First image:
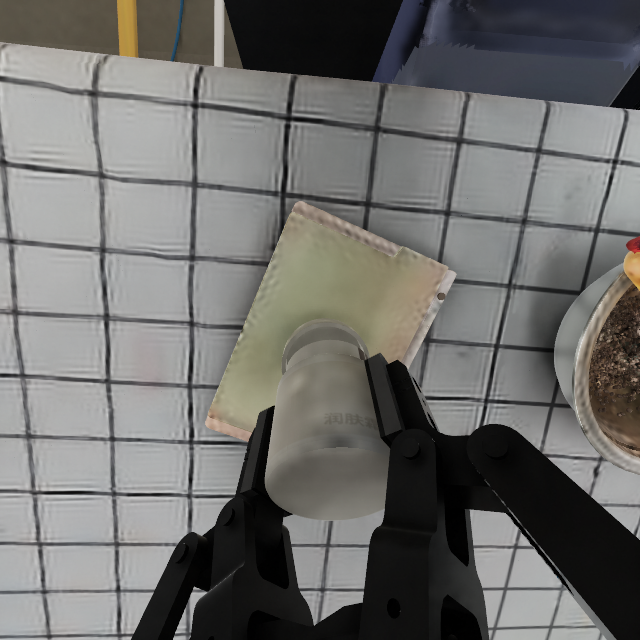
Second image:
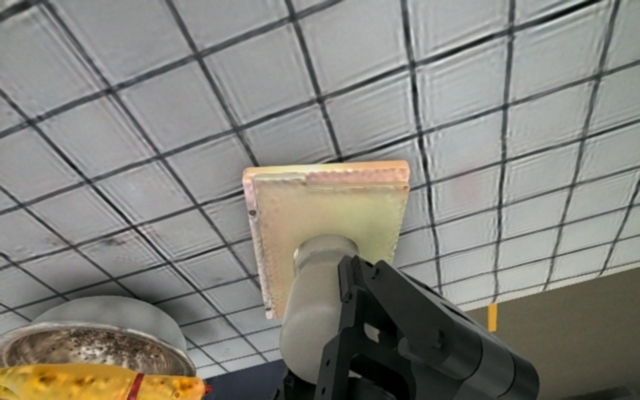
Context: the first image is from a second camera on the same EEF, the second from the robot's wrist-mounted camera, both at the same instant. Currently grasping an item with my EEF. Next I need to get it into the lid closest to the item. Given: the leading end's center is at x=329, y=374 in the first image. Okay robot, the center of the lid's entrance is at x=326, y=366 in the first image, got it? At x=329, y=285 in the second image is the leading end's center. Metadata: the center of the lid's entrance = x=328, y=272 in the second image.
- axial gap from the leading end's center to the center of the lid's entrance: 10.8 mm
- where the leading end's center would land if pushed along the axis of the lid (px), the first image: x=327, y=366
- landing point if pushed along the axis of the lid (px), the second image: x=328, y=272
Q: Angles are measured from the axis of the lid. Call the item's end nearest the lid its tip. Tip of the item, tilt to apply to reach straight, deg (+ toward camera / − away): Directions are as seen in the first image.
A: -21.2°
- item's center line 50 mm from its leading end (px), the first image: x=336, y=478
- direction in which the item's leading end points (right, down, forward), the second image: [0.04, -0.28, 0.96]
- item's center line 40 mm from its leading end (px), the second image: x=328, y=328
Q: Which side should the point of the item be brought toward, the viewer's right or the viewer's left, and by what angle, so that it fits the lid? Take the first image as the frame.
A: The viewer's left, 7.9°
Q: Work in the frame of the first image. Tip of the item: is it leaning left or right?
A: Right.
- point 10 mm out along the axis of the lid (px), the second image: x=330, y=284
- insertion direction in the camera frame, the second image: [-0.08, -0.61, 0.79]
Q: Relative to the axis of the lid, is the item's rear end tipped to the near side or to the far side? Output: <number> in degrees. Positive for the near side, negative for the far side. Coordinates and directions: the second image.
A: +22.2
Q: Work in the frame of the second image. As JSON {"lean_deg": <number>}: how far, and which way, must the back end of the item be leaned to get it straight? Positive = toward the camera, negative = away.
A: {"lean_deg": -22.2}
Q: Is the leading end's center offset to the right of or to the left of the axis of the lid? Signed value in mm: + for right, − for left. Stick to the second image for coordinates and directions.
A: -0.4
